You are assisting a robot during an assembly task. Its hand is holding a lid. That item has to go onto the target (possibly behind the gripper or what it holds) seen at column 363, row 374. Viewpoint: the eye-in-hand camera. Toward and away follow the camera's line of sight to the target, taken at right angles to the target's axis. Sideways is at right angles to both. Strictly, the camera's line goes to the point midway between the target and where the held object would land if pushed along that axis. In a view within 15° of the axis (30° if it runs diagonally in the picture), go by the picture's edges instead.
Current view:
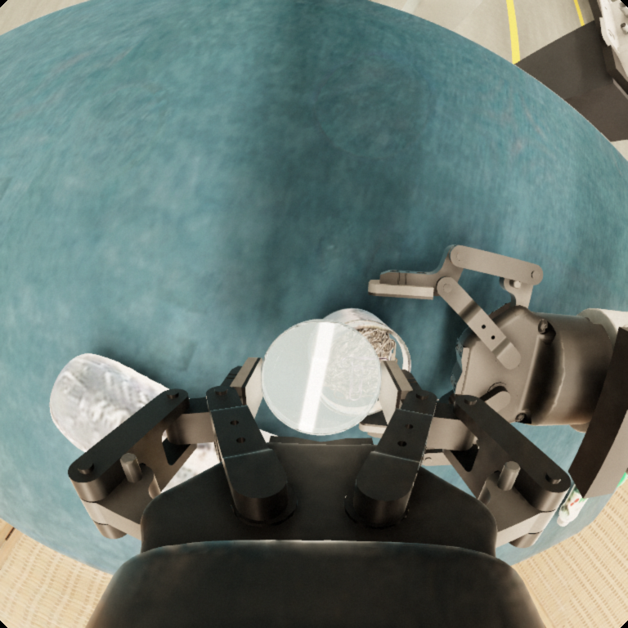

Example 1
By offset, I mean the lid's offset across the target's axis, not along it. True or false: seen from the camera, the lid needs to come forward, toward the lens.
False
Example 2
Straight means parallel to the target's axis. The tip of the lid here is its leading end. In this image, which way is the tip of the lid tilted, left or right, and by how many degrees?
Right, 4 degrees
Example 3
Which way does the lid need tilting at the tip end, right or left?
Left
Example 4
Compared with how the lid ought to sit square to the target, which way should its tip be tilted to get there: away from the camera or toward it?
Toward it
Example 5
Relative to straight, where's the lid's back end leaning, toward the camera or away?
It's leaning toward the camera.
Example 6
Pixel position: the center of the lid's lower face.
(321, 377)
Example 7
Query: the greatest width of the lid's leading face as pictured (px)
116 px
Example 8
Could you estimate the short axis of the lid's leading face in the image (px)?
109 px
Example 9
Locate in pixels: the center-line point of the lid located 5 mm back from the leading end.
(321, 380)
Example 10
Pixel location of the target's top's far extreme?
(378, 412)
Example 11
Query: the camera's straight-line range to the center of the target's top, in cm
17.0 cm
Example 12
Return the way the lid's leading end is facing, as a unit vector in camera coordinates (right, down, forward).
[0.02, -0.12, 0.99]
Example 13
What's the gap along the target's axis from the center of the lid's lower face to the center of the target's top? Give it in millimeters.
7 mm
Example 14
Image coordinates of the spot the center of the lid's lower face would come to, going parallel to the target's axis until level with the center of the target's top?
(319, 371)
